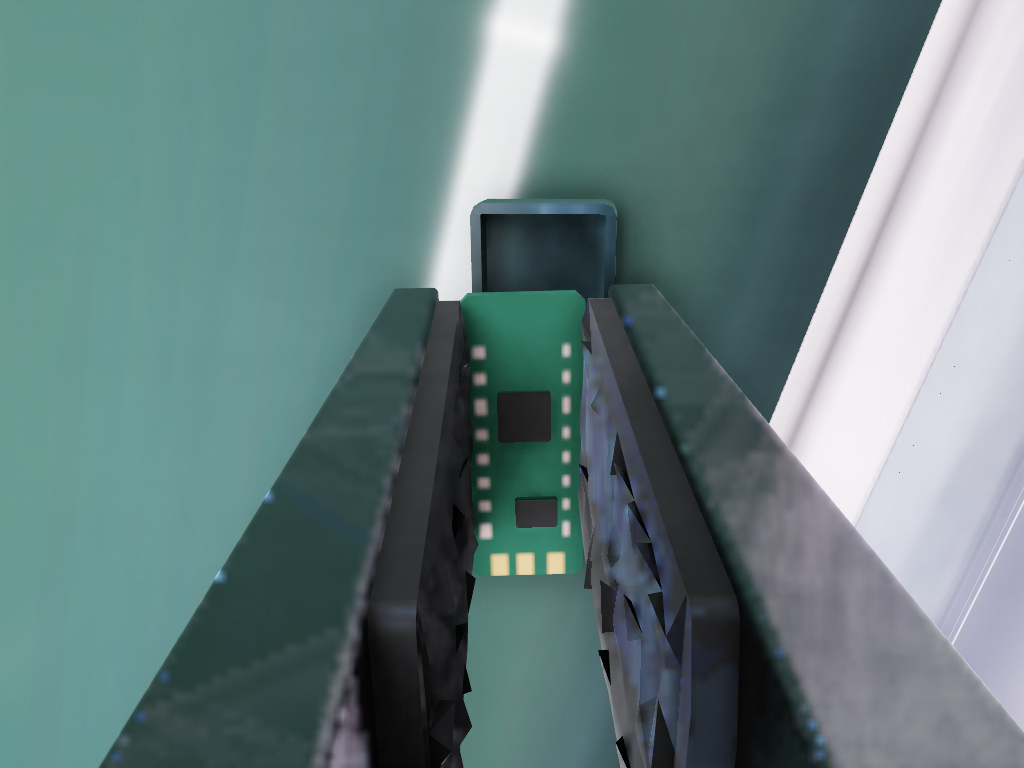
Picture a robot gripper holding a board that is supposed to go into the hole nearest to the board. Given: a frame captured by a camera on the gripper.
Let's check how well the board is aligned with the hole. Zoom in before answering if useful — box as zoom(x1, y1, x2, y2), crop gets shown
zoom(250, 158, 860, 768)
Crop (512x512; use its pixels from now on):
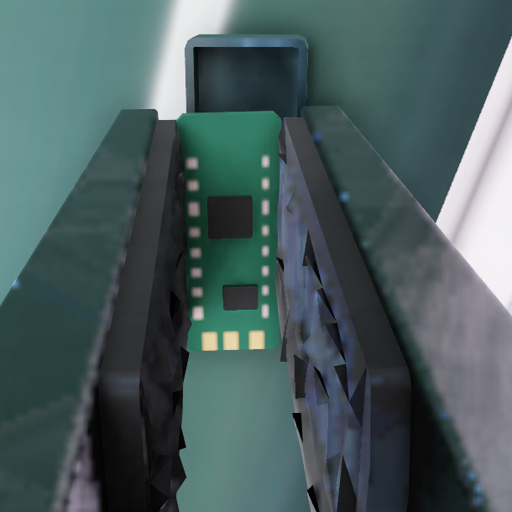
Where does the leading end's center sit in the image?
(230,235)
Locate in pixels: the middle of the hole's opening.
(245,167)
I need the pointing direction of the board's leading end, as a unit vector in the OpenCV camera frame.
[-0.01, -0.38, 0.93]
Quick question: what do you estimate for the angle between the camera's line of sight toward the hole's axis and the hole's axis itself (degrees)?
18 deg
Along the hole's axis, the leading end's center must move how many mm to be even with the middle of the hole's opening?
14.8 mm
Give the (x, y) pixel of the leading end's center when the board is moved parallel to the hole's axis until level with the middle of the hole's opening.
(244,192)
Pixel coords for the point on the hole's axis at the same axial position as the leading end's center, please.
(230,206)
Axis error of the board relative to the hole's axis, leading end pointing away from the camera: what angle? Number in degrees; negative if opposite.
0
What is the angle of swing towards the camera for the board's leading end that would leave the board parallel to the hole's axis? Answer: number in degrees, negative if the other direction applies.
0
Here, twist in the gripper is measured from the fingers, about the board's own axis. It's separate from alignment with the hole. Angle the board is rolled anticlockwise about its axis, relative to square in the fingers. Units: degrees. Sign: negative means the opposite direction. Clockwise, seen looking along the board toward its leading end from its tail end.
0
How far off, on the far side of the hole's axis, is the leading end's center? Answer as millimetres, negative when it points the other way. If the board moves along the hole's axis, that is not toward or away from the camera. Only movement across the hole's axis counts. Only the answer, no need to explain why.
+3.3
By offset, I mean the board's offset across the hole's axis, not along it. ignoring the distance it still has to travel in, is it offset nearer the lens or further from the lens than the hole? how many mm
further from the lens, 3.3 mm
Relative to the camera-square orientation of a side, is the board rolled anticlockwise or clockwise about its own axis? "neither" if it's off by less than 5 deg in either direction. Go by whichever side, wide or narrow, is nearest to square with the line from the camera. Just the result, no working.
neither
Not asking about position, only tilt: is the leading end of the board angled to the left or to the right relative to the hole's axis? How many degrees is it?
left, 10 deg
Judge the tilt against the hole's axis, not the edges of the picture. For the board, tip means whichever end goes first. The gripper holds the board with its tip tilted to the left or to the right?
The tip is tilted to the left.
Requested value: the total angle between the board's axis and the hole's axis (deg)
10 deg
